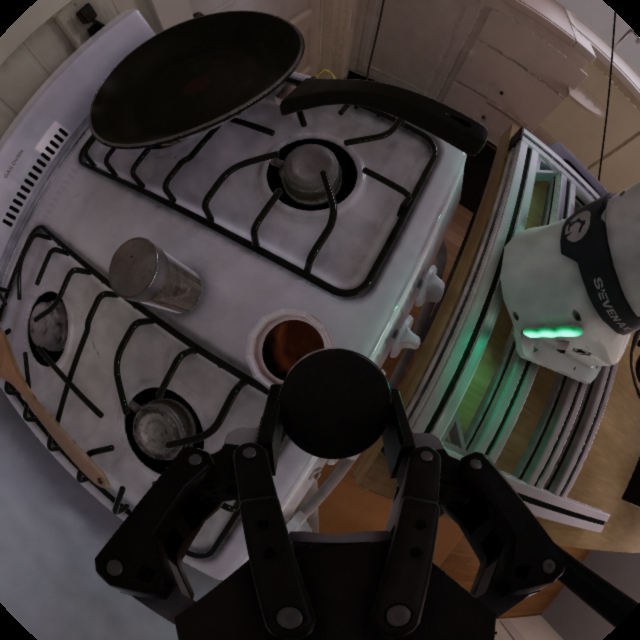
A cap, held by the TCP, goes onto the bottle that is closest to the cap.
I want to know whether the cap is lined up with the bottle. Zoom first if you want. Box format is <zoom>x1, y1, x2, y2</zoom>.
<zoom>220, 230, 490, 500</zoom>
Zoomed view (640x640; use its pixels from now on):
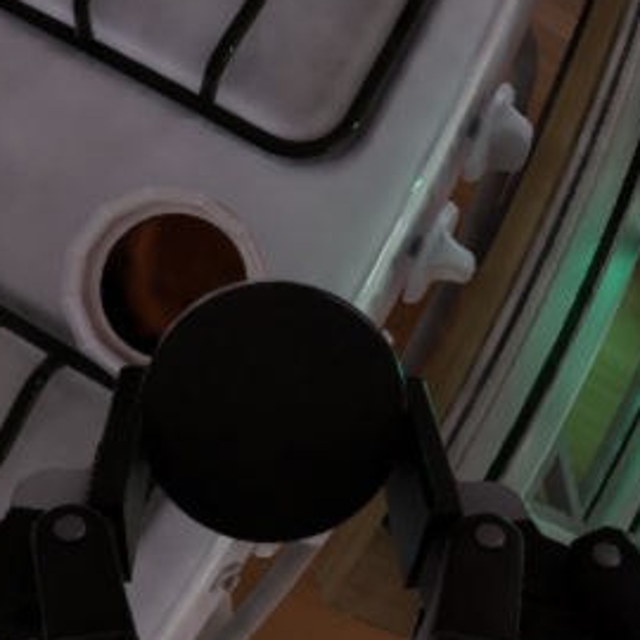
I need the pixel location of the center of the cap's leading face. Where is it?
(267,400)
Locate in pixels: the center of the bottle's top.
(161,288)
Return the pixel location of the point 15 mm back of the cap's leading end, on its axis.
(273,414)
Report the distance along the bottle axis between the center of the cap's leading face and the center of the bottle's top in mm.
Can't tell exactly from nearly end-on: about 1 to 17 mm. A side view would settle it.
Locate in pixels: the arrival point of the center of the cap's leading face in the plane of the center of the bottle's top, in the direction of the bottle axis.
(265,395)
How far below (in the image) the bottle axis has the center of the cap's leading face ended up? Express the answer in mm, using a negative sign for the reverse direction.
23
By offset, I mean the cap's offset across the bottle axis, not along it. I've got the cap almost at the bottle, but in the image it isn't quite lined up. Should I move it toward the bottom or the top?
top
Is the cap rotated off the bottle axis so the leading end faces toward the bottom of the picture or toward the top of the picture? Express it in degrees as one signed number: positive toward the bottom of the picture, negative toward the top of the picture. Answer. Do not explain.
-1
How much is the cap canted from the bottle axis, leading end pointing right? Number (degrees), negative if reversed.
-1
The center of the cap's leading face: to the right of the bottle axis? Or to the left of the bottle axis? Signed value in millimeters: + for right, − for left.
22
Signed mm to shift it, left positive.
22 mm
